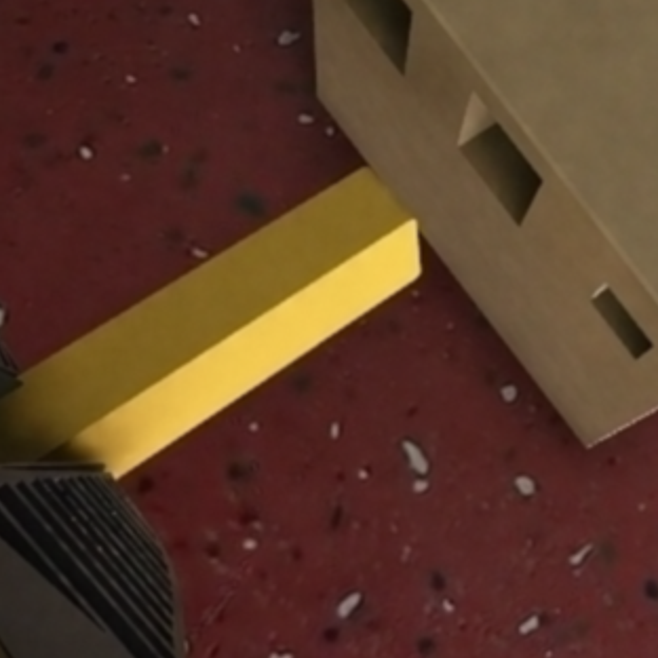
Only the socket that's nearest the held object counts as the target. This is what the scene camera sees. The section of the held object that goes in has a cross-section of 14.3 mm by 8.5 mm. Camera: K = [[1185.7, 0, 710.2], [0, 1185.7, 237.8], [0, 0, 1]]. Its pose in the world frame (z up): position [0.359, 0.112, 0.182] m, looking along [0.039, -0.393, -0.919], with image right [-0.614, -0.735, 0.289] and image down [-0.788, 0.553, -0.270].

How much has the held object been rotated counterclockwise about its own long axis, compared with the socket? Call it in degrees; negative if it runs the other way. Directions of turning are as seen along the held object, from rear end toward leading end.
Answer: 13.4
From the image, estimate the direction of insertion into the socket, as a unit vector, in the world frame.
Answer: [0.00, -1.00, 0.00]
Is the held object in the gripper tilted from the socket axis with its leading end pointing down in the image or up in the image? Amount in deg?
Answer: Down, 0.5°
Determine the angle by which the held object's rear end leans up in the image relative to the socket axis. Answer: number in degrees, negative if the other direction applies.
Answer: 0.5
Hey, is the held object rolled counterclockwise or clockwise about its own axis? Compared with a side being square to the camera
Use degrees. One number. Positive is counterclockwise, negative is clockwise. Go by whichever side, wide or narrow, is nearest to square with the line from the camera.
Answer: 25.6
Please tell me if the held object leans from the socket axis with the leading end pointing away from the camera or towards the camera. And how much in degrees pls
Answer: Away, 2.7°
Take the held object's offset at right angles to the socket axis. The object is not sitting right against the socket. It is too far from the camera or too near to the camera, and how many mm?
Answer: Too near to the camera, by 1.6 mm.
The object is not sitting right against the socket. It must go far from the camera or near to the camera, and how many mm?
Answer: Far from the camera, by 1.6 mm.
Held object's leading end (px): (396, 221)
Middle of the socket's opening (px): (497, 162)
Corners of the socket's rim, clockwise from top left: (472, 89), (543, 180), (519, 227), (456, 146)
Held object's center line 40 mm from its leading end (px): (60, 435)
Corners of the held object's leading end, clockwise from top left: (368, 163), (415, 216), (421, 275), (378, 225)
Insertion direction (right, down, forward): [0.73, -0.55, 0.39]
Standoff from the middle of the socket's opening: 14.4 mm
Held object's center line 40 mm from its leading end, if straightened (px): (63, 438)
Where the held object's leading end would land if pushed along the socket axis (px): (497, 155)
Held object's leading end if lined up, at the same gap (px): (397, 227)
